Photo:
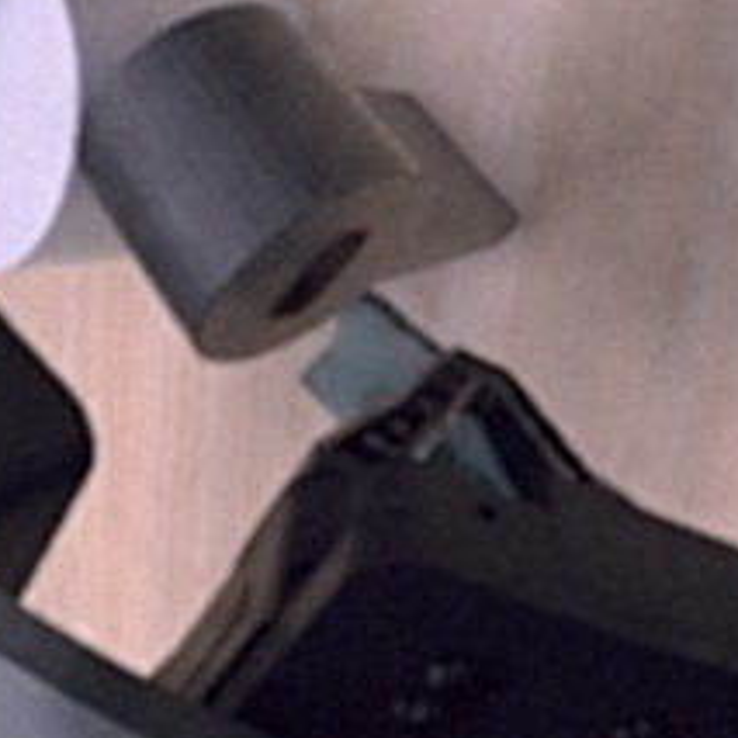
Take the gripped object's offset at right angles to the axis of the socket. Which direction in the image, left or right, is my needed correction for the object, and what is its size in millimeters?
Right, 4.6 mm

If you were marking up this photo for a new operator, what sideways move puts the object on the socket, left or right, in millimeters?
Right, 4.6 mm

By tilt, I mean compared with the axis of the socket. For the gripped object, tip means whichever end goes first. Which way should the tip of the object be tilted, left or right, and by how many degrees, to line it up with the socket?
Right, 10 degrees

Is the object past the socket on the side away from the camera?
Yes
